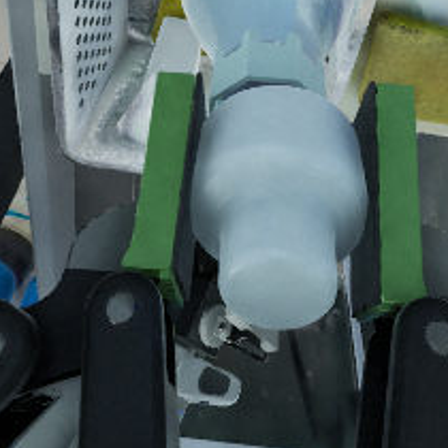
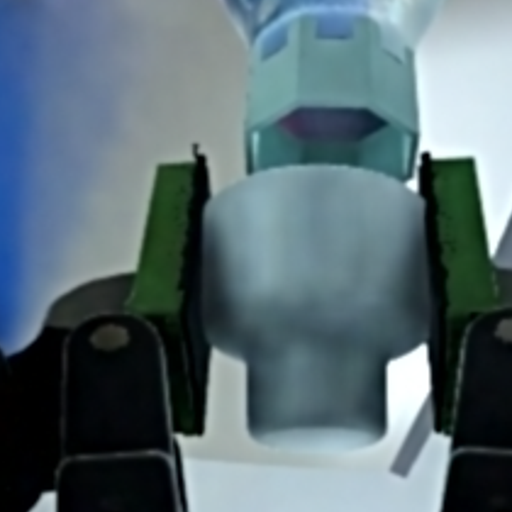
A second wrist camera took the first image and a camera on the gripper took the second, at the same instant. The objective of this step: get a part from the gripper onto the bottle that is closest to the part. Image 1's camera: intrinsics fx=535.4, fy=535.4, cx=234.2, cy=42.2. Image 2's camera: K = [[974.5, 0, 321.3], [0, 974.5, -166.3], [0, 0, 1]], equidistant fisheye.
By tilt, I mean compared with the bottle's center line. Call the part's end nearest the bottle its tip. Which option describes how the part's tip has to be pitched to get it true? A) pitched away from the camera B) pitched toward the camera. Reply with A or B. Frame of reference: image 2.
A

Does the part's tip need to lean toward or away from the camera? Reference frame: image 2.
It needs to lean away from the camera.

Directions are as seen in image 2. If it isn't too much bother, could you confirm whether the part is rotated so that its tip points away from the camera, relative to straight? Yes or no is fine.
No

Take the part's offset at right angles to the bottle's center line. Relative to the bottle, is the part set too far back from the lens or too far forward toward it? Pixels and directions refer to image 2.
Too far back from the lens, 2.1 mm.

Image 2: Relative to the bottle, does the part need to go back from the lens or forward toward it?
Forward toward the lens, 2.1 mm.

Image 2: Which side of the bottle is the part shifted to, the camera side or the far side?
The far side, 2.1 mm.

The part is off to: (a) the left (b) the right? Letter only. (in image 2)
a
